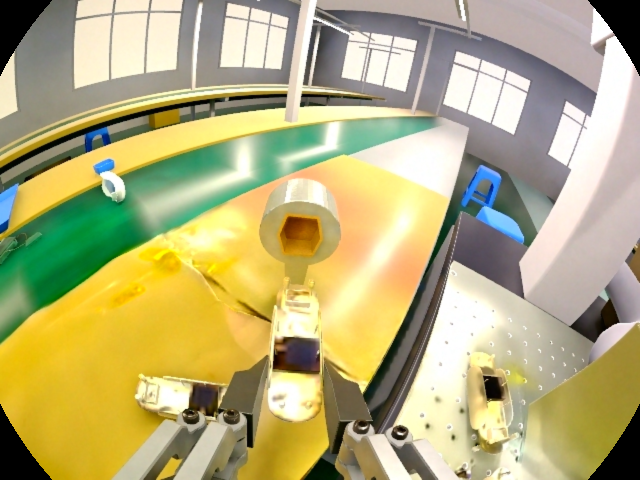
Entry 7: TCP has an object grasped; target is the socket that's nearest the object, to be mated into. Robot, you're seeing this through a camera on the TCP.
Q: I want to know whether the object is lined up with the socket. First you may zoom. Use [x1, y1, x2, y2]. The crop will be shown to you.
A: [110, 150, 440, 480]
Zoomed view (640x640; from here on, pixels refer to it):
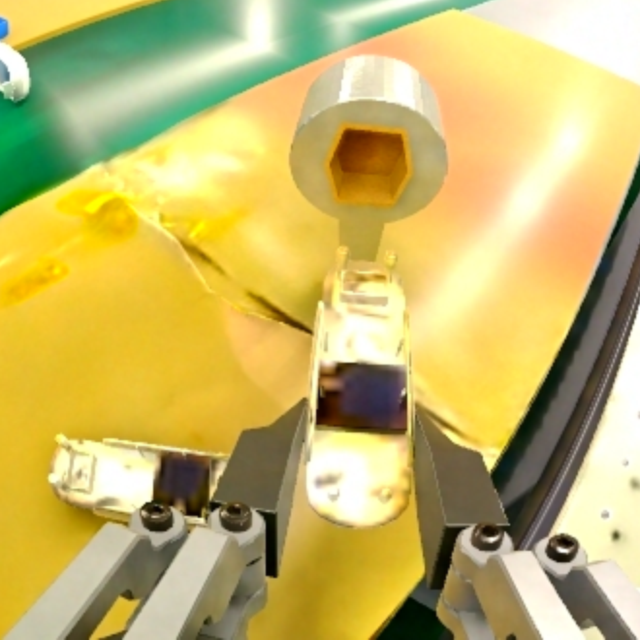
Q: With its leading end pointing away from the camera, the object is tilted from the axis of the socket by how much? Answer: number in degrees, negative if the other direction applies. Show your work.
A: If it were straight, the object would be seen about 49° from end-on
It's seen about 50° from end-on
Its rear end leans 50 - 49 = 1° farther from the camera, so its leading end points closer to the camera
So: -1
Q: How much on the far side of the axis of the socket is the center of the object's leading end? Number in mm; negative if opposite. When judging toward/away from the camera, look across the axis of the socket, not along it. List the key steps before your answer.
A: Leading end at (364, 262), socket at (368, 168)
Gap along the axis ≈ 27.5 mm
Pushed straight in, it lands at (366, 211)
Its miss has a component of 43.1 px farther from the camera
Scale that way ≈ 1.96 px/mm
Offset = 43.1 / 1.96 = 22.0 mm
So: 22.0
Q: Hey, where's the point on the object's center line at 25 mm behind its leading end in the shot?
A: (362, 319)
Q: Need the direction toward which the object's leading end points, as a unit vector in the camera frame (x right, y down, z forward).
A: [-0.03, -0.64, 0.77]
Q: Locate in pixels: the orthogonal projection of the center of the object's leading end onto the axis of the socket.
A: (366, 218)
